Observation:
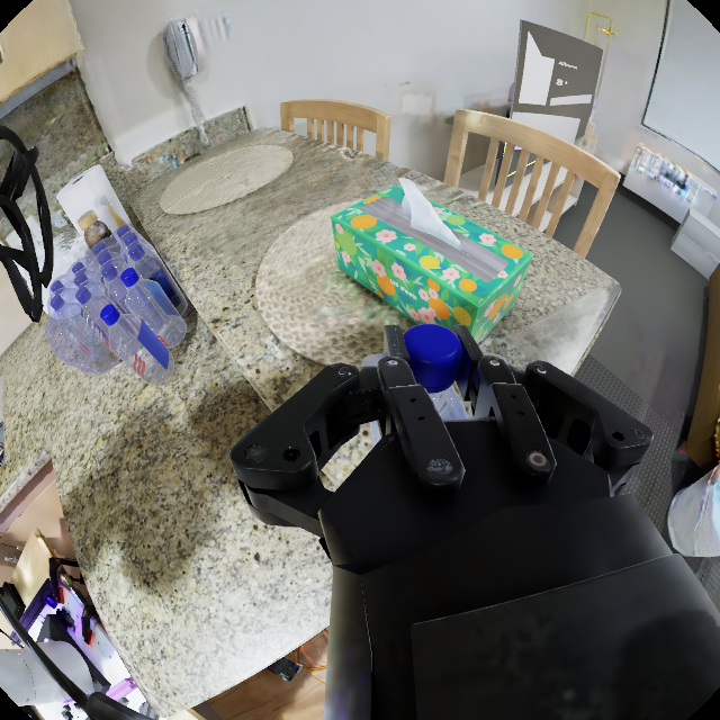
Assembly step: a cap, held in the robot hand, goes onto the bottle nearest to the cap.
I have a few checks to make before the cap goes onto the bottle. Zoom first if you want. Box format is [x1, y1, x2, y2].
[380, 320, 500, 440]
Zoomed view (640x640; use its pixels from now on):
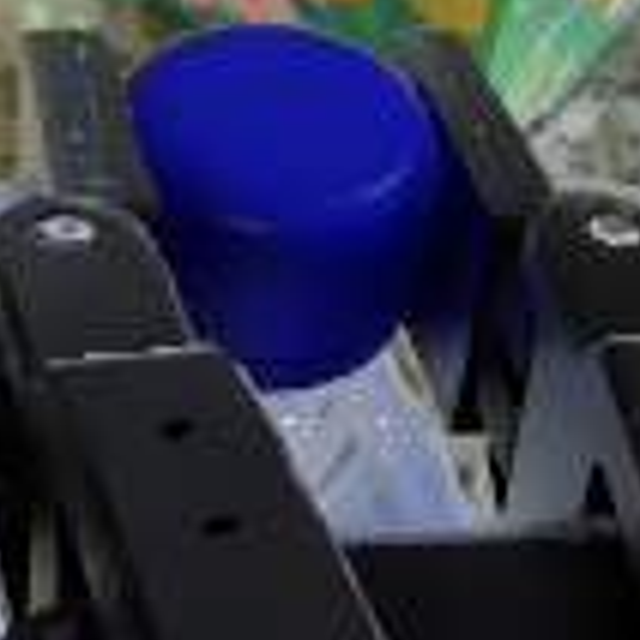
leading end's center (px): (251, 276)
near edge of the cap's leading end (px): (226, 391)
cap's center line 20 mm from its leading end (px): (277, 112)
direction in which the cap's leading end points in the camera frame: [0.02, 0.72, 0.69]
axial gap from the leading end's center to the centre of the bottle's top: 12 mm
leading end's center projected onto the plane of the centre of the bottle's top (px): (239, 336)
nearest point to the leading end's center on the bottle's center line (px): (271, 279)

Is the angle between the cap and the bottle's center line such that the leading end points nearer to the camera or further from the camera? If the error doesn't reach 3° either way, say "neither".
nearer
